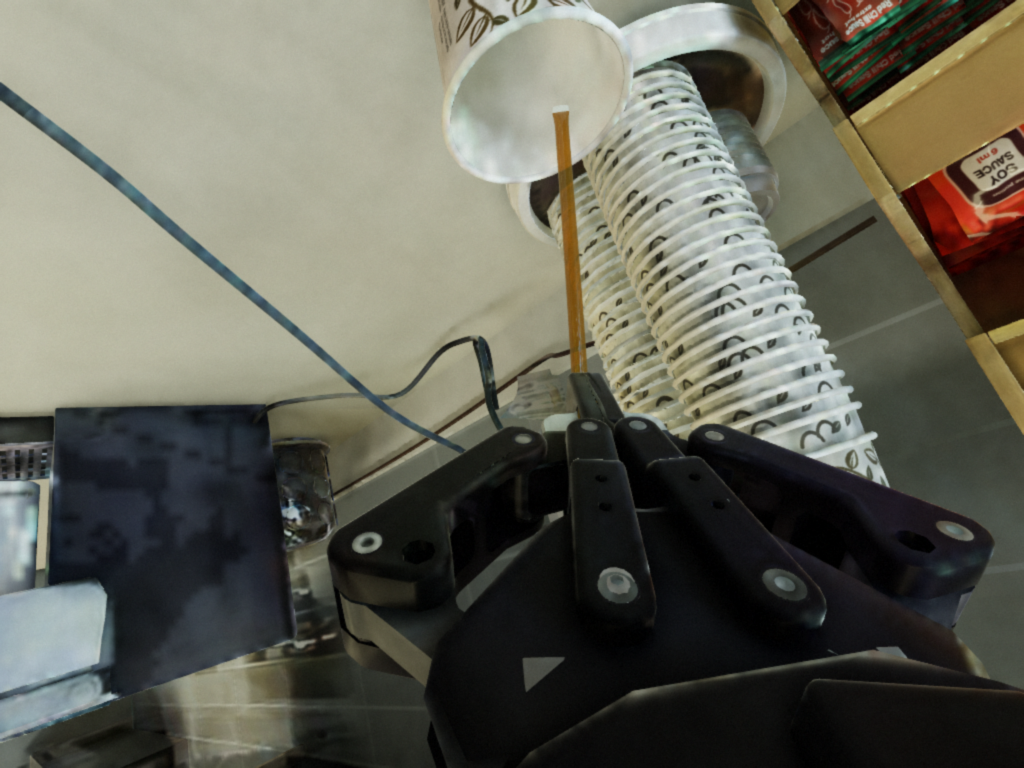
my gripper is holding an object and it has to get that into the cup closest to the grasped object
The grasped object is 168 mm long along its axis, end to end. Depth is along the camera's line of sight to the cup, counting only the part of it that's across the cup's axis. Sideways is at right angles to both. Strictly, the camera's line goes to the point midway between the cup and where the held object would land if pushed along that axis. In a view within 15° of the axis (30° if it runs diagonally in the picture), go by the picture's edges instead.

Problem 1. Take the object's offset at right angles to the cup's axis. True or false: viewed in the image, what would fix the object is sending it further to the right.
False
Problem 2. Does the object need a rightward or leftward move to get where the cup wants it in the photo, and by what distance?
Leftward, 9.9 mm
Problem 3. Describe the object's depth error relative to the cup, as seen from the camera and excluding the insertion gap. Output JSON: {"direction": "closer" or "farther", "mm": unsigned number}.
{"direction": "closer", "mm": 2.4}
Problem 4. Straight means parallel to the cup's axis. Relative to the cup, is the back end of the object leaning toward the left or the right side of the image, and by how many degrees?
Toward the left side, 14.0 degrees
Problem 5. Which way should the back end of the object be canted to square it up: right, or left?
It should be canted right.
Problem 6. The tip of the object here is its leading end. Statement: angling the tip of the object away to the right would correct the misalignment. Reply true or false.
false
